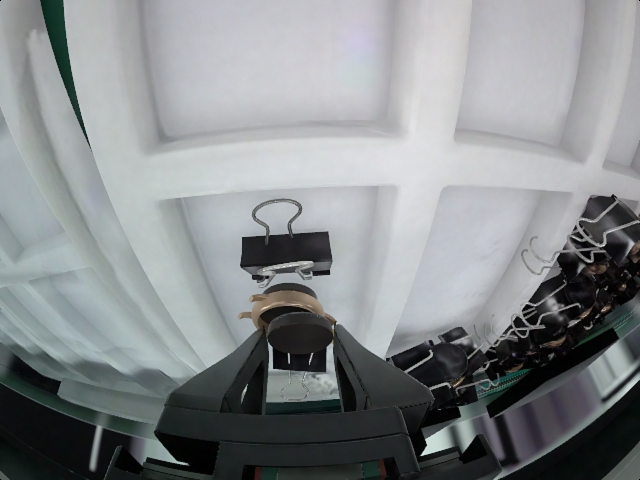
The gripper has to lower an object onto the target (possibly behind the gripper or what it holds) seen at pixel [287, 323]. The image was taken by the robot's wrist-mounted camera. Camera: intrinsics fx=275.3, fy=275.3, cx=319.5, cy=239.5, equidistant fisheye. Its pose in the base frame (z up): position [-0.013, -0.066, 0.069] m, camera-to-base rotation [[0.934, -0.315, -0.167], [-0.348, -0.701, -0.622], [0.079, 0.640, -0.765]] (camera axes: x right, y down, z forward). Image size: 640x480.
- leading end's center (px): (300, 329)
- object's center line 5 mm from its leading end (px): (300, 337)
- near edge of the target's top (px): (286, 303)
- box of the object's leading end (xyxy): [268, 311, 331, 343]
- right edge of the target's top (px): (322, 323)
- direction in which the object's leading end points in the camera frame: [-0.07, -0.65, 0.76]
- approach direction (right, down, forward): [-0.08, -0.64, 0.76]
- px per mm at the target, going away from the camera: 0.9
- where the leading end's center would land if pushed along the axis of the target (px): (299, 318)
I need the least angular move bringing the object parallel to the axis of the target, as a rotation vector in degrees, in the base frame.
[0, 0, 0]
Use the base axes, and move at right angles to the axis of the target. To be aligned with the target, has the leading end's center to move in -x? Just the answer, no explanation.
yes
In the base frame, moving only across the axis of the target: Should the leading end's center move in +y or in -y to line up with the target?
-y
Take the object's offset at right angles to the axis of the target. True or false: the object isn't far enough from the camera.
True
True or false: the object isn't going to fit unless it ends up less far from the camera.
False
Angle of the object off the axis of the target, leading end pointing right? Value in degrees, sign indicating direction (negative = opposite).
0.2
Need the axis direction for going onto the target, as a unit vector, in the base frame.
[0.00, 0.00, -1.00]
